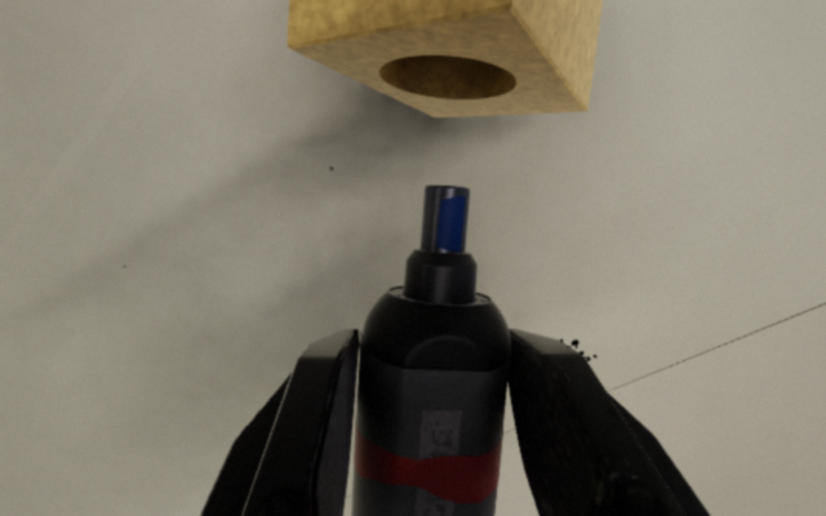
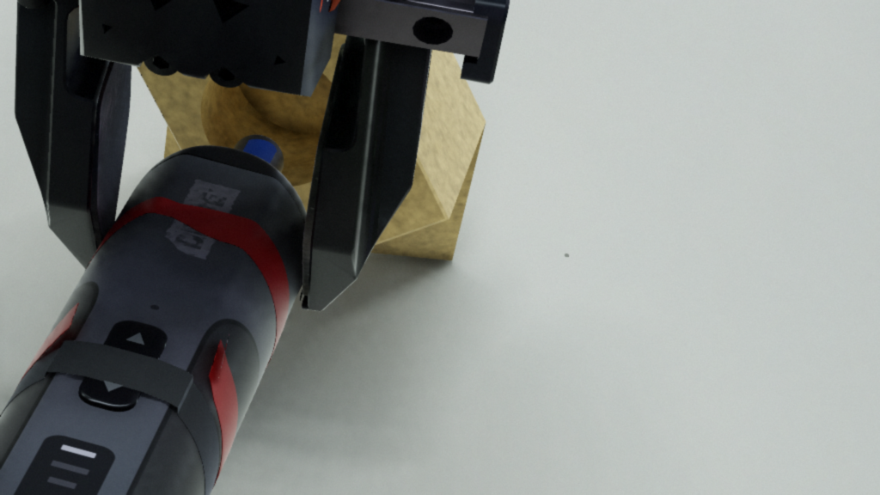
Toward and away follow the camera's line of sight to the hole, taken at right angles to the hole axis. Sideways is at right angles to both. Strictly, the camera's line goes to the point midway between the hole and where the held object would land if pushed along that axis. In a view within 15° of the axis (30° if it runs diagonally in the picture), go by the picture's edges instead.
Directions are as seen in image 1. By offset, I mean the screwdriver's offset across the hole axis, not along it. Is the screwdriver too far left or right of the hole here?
right

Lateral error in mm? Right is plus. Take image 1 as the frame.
2.4 mm

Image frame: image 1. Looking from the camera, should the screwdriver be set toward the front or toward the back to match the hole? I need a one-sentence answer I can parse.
It should be set toward the back.
